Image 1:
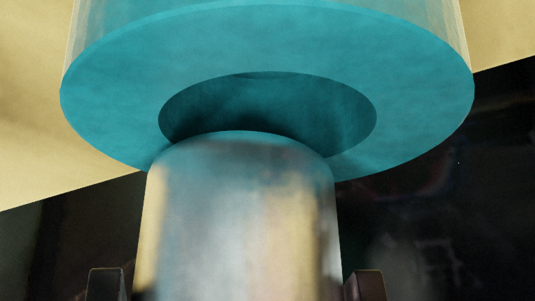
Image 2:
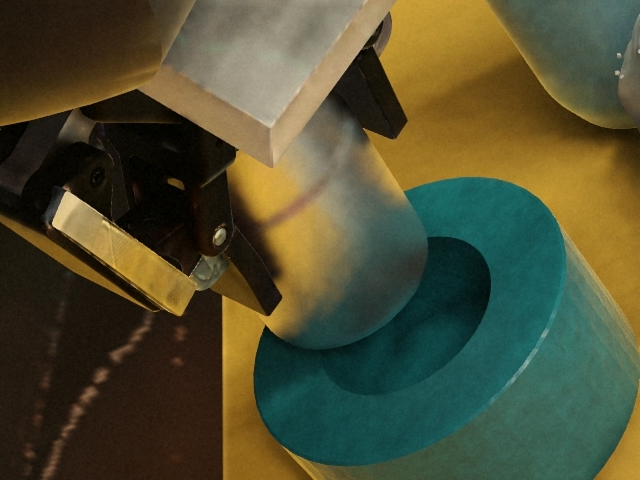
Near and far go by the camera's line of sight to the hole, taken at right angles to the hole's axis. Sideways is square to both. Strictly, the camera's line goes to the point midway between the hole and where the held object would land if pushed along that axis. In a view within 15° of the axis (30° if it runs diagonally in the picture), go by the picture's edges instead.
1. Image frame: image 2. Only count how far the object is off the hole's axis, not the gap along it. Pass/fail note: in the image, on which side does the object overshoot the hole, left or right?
Left

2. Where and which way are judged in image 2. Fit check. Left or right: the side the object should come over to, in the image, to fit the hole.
Right

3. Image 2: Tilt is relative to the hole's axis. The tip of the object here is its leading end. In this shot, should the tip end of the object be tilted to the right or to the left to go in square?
It should be tilted to the right.

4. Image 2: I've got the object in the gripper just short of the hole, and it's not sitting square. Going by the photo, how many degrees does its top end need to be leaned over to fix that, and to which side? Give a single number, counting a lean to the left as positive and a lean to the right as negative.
3°

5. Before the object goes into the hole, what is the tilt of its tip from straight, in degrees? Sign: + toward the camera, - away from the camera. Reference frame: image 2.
-4°

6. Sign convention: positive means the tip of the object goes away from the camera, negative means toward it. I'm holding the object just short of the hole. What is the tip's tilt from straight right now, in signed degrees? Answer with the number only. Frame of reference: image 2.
4

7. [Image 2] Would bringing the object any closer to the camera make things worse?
No

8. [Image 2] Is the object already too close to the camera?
No
